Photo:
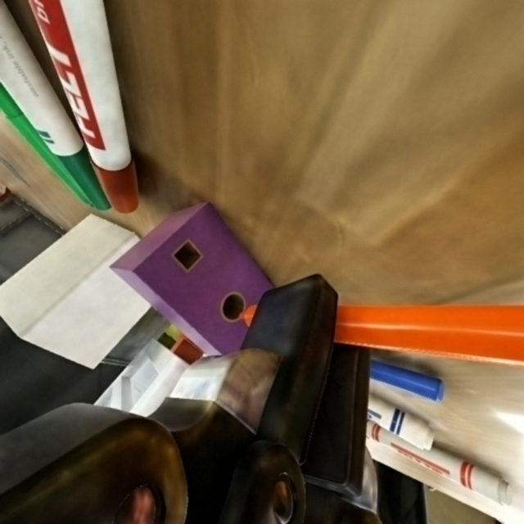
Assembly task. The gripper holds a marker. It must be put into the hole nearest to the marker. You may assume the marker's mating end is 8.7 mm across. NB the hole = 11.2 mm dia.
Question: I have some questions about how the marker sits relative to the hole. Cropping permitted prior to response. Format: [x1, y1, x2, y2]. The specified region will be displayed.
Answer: [180, 270, 280, 370]
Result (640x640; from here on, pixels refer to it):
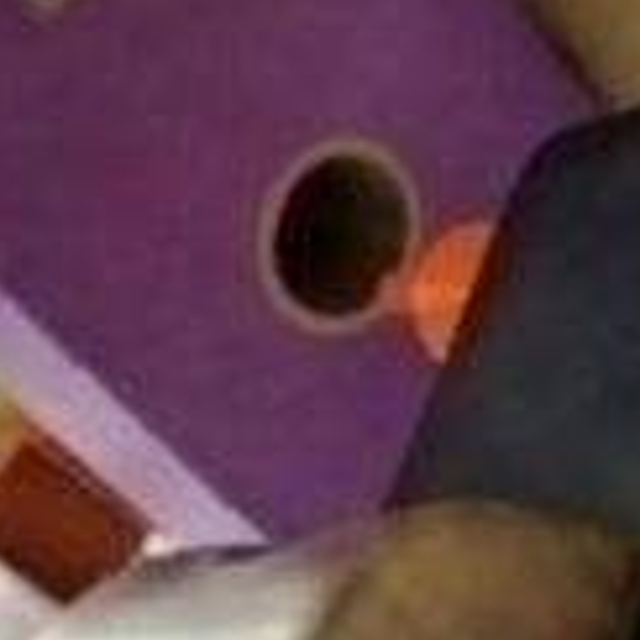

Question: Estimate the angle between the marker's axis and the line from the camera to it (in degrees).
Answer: 32°

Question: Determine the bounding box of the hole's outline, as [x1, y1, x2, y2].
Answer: [274, 154, 407, 317]

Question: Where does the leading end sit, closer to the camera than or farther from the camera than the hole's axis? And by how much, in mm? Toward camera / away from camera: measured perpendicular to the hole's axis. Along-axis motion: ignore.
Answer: closer, 2.1 mm

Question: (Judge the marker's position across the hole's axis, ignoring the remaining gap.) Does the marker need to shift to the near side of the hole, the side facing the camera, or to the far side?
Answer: far

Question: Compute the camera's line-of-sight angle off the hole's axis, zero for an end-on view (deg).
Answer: 36°

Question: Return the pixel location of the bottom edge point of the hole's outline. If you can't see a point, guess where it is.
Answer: (318, 317)

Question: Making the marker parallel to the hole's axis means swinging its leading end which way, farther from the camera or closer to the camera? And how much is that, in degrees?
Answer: closer, 7°

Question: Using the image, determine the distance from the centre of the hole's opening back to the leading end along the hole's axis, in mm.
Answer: 9.1 mm

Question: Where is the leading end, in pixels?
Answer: (388, 289)

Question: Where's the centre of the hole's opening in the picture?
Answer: (343, 235)
